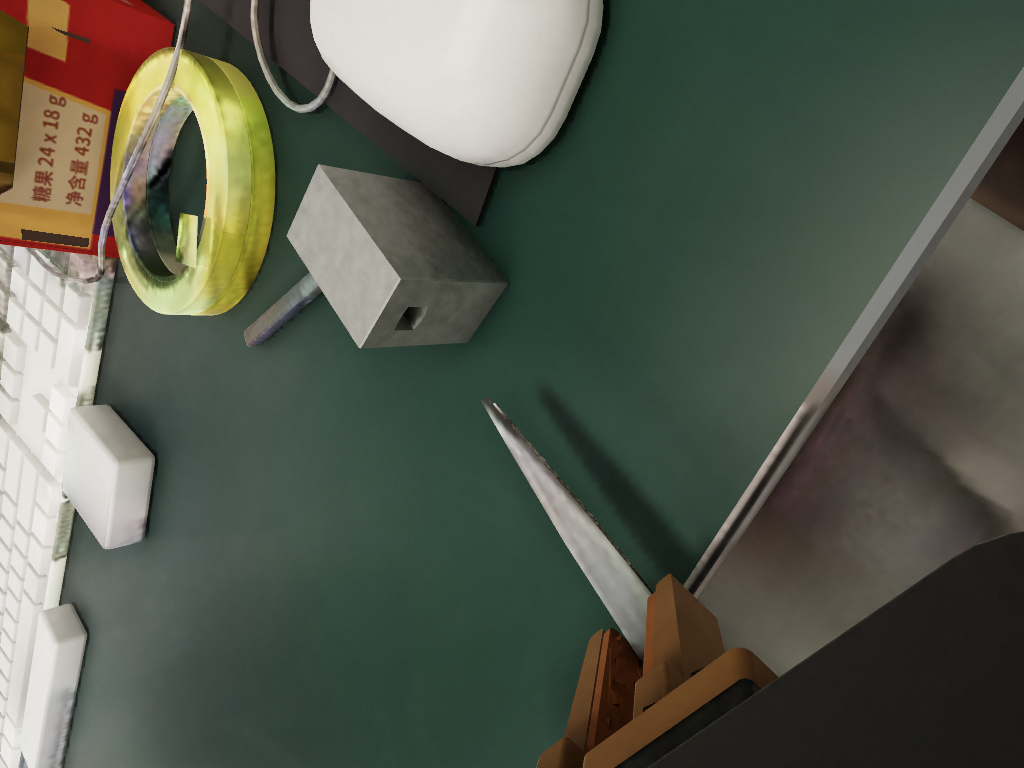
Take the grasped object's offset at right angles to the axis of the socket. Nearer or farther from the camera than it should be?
farther

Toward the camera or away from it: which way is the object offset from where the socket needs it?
Away

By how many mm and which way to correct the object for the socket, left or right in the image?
3.7 mm left

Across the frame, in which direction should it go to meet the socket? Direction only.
left

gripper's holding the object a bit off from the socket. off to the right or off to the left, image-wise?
to the right

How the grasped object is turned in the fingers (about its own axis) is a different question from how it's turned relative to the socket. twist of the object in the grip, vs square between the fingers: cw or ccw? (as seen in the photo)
cw

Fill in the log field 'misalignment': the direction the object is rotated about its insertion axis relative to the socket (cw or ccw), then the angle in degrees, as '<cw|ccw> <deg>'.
cw 28

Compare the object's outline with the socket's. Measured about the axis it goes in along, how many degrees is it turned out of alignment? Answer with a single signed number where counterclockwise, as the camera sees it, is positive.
-28 degrees
